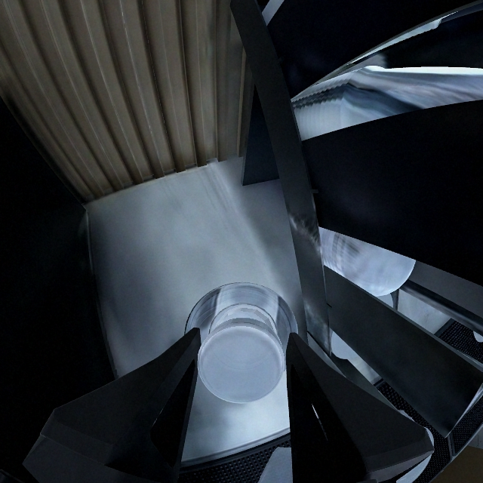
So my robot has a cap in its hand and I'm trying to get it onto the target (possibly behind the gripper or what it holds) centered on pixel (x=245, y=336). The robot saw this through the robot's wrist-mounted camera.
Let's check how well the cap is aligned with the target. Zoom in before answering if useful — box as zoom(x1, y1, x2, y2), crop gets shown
zoom(140, 280, 300, 440)
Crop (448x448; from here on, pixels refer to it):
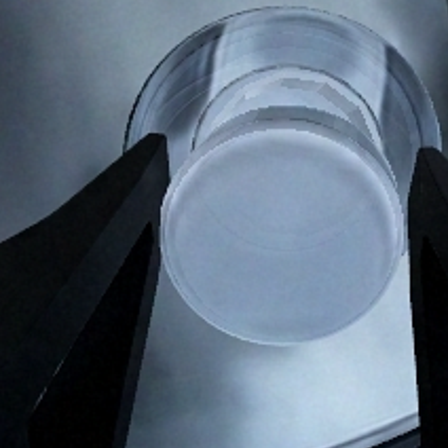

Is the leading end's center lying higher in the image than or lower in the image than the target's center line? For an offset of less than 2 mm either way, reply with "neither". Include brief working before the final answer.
Leading end at (286, 214), target at (295, 156)
Gap along the axis ≈ 10.4 mm
Pushed straight on, it lands at (283, 210)
Its miss has a component of 53.9 px down in the image
Scale that way ≈ 4.8 px/mm
Offset = 53.9 / 4.8 = 11.2 mm
So: lower

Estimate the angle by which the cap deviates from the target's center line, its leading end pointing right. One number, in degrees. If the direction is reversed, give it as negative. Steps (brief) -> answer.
Leading end at (286, 214)
20 mm back along its center line: (287, 239)
If it were straight, that would be at (294, 223)
The difference has a component of 7.3 px left
At about 6.33 px/mm, that's 7.3 / 6.33 = 1.2 mm
Its tail end leans asin(1.2 / 20) = 3° that way, so its leading end points right
So: +3

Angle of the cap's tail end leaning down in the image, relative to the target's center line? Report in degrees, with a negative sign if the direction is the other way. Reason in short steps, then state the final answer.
Leading end at (286, 214)
20 mm back along its center line: (287, 239)
If it were straight, that would be at (294, 223)
The difference has a component of 15.6 px down in the image
At about 6.05 px/mm, that's 15.6 / 6.05 = 2.6 mm
Its tail end leans asin(2.6 / 20) = 7° that way, so its leading end points up in the image
So: +7

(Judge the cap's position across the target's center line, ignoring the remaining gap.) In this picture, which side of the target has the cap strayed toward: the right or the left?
It has strayed toward the left.

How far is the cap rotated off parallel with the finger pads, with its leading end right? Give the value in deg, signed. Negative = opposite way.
-1
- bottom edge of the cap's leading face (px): (286, 318)
